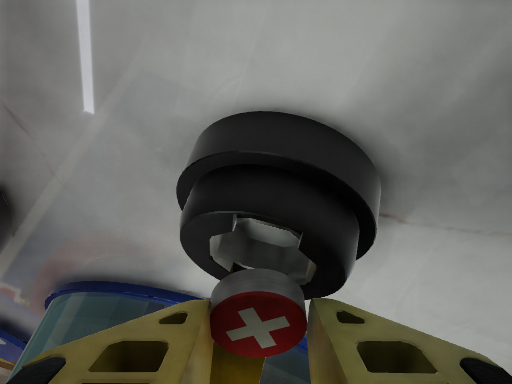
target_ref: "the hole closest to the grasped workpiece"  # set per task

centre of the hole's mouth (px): (261, 258)
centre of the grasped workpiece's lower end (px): (257, 300)
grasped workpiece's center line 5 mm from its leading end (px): (257, 317)
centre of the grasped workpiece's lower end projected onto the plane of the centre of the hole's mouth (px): (265, 269)
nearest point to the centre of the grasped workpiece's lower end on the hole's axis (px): (252, 290)
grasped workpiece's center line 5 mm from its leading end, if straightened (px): (252, 320)

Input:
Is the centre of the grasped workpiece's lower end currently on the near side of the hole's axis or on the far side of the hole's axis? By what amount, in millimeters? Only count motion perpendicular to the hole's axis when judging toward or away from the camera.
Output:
5.0 mm to the far side

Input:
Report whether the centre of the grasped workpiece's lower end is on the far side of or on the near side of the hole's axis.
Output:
far side

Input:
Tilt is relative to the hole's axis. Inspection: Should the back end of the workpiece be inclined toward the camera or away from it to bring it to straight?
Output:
The back end should be inclined 21° away from the camera.

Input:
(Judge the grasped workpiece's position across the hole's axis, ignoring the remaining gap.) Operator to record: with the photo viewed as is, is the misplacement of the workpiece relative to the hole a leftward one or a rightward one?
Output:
Rightward

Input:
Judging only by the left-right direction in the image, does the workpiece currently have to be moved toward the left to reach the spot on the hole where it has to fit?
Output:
Yes

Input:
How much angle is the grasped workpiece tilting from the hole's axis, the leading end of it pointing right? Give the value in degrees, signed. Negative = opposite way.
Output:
-12

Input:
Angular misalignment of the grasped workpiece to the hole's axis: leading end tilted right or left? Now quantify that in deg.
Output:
12° left
